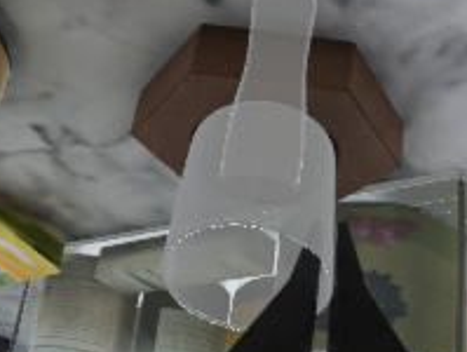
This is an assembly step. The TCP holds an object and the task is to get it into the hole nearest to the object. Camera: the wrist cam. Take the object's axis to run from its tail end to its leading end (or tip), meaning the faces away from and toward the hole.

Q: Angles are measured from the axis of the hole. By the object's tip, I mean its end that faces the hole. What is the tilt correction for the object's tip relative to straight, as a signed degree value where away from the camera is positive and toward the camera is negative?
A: -16°
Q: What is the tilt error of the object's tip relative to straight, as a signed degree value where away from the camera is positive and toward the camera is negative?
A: +16°
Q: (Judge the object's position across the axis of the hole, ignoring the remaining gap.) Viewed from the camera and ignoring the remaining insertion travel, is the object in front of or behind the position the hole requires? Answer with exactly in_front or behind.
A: in_front
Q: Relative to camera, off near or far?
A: Near
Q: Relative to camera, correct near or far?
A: Far
